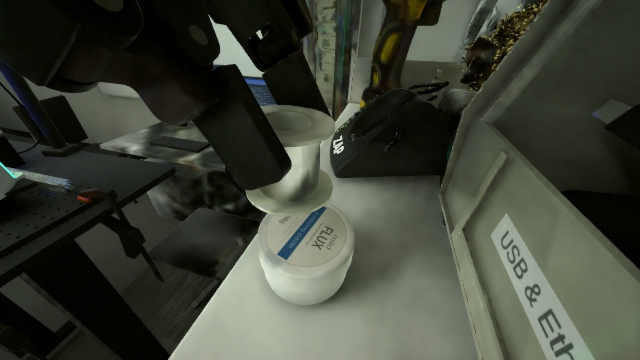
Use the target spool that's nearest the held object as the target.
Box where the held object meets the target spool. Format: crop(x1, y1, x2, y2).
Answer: crop(120, 60, 420, 360)
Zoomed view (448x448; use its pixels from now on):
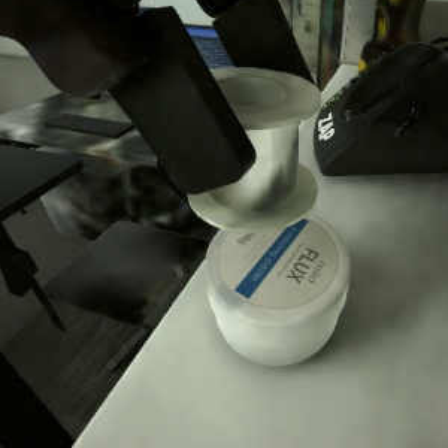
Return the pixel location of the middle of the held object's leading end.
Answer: (253, 187)
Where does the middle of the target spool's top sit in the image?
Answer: (278, 252)
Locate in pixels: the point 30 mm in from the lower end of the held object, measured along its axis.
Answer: (249, 100)
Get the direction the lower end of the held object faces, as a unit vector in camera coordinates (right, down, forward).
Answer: [-0.04, 0.83, 0.56]
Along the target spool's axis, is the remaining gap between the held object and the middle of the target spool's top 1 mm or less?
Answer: no
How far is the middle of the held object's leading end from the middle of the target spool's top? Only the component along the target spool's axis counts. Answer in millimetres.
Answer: 30 mm
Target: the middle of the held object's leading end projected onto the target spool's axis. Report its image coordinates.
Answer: (277, 187)
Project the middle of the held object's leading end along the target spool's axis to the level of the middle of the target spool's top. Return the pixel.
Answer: (257, 252)
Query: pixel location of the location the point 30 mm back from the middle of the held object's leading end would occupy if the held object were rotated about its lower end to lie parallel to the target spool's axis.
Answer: (247, 100)
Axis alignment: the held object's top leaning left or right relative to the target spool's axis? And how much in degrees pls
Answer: right, 1.1°
